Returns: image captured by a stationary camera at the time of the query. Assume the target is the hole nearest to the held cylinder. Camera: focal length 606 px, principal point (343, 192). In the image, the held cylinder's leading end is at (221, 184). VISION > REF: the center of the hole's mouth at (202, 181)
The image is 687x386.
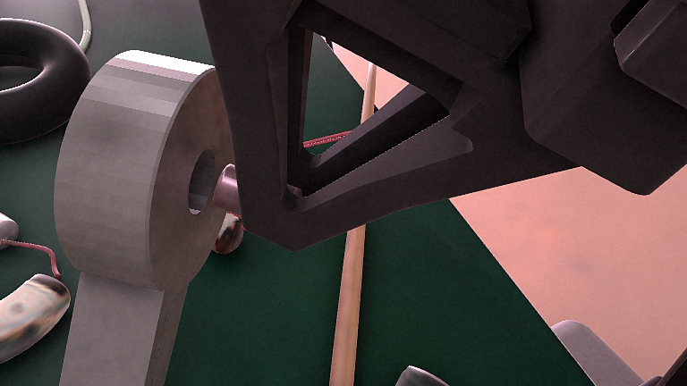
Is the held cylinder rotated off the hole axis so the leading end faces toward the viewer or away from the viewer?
toward
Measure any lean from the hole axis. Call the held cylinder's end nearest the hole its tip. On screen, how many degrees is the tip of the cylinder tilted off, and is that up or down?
7°, up
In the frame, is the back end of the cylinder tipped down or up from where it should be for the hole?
down
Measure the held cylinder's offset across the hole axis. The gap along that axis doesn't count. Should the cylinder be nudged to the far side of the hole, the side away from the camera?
No
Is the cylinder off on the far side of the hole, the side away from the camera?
Yes
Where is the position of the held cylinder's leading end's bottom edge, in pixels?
(213, 205)
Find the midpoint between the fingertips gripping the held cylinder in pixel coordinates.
(276, 219)
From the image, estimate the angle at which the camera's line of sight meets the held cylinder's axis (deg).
79 deg
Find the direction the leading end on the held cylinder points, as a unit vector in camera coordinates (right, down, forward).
[-0.94, -0.34, 0.00]
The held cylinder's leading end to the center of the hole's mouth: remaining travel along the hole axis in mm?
3.3 mm
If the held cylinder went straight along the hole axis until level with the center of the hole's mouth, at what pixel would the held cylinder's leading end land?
(208, 181)
